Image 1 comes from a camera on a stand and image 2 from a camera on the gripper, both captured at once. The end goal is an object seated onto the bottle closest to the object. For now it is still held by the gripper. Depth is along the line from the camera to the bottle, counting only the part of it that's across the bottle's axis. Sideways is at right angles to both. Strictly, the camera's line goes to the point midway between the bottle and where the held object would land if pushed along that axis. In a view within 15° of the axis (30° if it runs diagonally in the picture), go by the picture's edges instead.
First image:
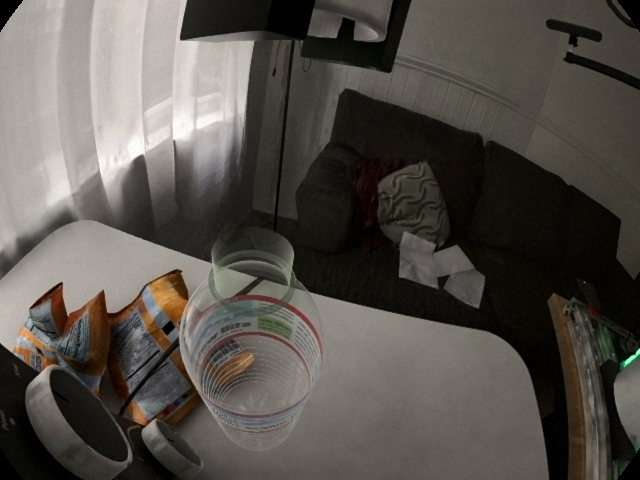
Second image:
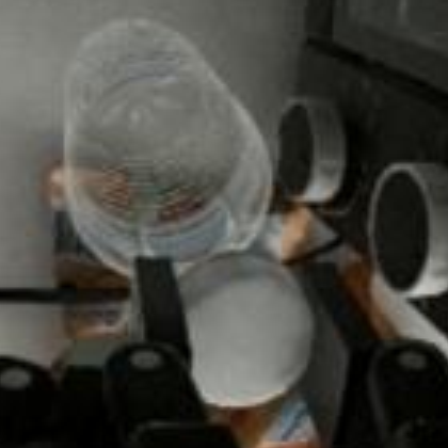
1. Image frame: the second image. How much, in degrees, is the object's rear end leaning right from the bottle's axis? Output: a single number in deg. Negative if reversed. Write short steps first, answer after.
Leading end at (234, 316)
10 mm back along its center line: (242, 343)
If it were straight, that would be at (244, 342)
The difference has a component of 1.3 px left
At about 5.67 px/mm, that's 1.3 / 5.67 = 0.2 mm
Its rear end leans asin(0.2 / 10) = 1° that way, so its leading end points right
Answer: -1

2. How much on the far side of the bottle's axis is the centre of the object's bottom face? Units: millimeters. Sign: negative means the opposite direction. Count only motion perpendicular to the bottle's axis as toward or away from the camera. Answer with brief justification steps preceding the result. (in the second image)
The second image: leading end at (234, 316), bottle at (185, 226)
The first image: leading end at (310, 25), bottle at (252, 277)
Let g be the gap along the axis, d the offset away from the second image's camera, and s the offset to the right in the second image
s ≈ 3.1 mm
In the second image it looks 19.0 mm out along the axis: 0.39 g + 0.92 d - 0.02 s = 19.0
In the first image it looks 43.6 mm out along the axis: 0.7 g + 0.27 d - 0.66 s = 43.6
Solving: g = 68.4 mm, d = -8.3 mm
Answer: -8.3

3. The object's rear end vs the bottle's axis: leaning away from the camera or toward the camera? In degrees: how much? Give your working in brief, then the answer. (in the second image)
Leading end at (234, 316)
10 mm back along its center line: (242, 343)
If it were straight, that would be at (244, 342)
The difference has a component of 0.2 px away from the camera
At about 4.81 px/mm, that's 0.2 / 4.81 = 0.0 mm
Its rear end leans asin(0.0 / 10) = 0° that way
Answer: 0°

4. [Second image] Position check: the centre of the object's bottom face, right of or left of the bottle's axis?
Right
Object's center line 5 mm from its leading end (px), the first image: (315, 1)
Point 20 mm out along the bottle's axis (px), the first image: (253, 225)
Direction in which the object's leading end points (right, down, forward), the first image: [-0.17, 0.80, 0.57]
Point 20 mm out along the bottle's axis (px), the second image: (196, 256)
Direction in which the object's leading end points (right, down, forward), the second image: [0.00, -0.34, 0.94]
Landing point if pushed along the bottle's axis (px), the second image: (185, 193)
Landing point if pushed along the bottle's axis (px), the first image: (274, 292)

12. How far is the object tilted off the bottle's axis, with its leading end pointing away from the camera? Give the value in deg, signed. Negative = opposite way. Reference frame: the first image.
-1
